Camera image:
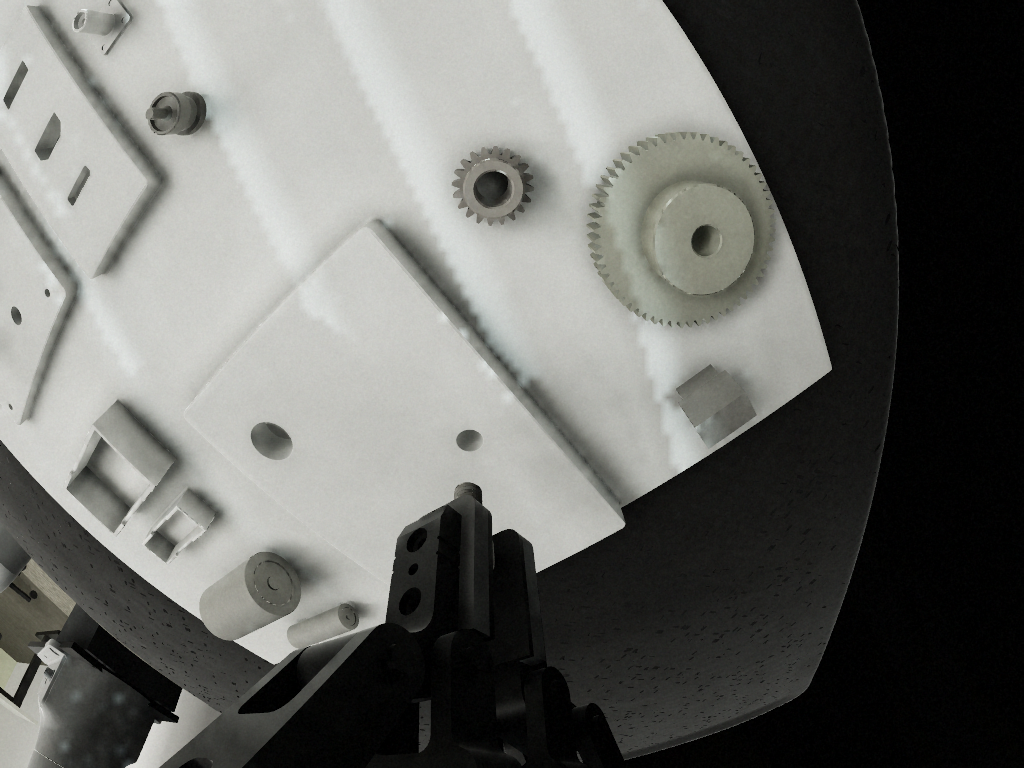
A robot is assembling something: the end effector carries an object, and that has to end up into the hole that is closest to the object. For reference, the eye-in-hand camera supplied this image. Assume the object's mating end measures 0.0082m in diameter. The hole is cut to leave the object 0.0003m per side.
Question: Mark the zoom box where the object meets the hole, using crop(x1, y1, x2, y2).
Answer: crop(430, 400, 530, 500)
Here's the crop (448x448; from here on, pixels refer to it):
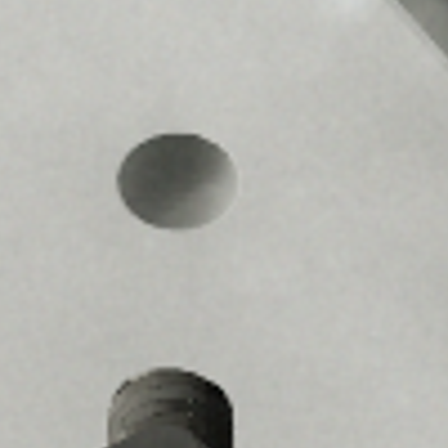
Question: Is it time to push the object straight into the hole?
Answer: Yes. It's lined up and straight, so push it straight in.
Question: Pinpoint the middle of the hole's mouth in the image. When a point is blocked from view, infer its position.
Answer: (178, 183)
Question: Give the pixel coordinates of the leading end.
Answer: (170, 408)
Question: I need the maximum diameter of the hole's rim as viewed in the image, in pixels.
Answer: 118
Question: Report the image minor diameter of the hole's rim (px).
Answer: 96
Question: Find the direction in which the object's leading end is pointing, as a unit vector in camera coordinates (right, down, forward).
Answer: [-0.08, -0.51, 0.86]
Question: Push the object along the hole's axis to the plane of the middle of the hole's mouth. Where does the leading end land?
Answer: (175, 183)
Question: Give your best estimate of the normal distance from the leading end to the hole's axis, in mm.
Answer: 0
